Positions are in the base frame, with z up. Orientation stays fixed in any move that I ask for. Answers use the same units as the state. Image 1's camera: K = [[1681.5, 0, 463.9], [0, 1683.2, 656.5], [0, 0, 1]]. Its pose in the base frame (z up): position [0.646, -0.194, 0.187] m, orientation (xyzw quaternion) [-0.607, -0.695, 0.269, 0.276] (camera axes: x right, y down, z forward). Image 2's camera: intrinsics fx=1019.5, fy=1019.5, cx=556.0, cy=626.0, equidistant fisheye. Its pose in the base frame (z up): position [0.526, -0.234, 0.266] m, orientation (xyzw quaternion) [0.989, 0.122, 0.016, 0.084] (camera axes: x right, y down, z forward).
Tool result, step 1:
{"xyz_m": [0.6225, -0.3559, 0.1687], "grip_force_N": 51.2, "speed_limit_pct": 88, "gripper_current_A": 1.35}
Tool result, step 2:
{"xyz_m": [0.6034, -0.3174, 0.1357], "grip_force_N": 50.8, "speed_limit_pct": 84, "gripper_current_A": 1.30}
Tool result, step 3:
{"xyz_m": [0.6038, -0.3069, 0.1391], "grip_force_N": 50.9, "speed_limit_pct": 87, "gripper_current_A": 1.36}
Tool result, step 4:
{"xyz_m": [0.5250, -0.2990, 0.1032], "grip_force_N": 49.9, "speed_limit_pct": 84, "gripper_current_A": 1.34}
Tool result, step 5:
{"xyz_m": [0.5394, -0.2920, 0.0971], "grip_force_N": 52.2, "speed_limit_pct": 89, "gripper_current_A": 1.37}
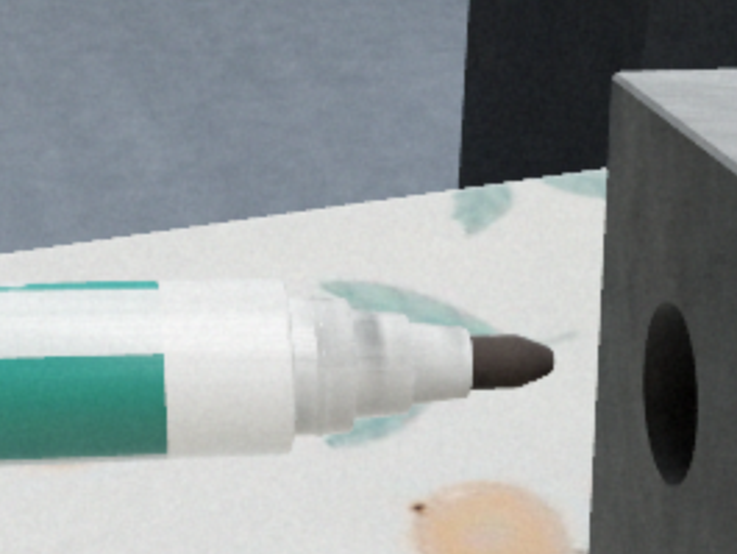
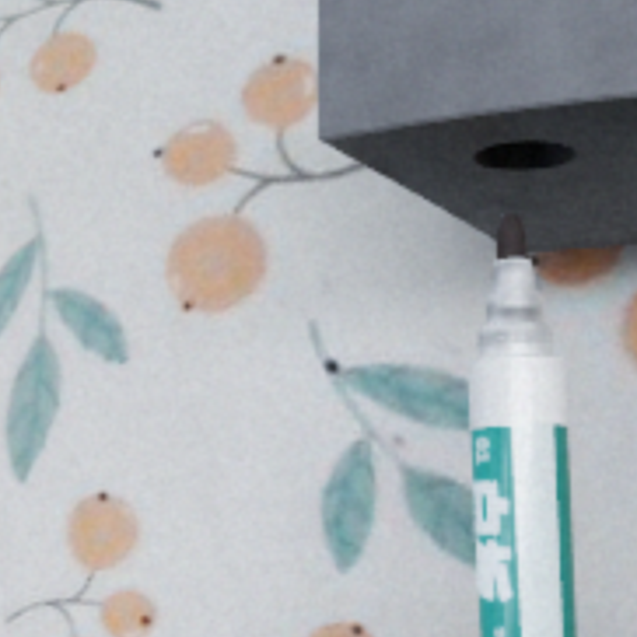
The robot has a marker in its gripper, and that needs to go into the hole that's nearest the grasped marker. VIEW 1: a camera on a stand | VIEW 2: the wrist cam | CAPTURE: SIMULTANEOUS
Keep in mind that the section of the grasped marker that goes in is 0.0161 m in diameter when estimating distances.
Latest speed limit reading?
89%
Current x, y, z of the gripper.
[0.5394, -0.2920, 0.0971]
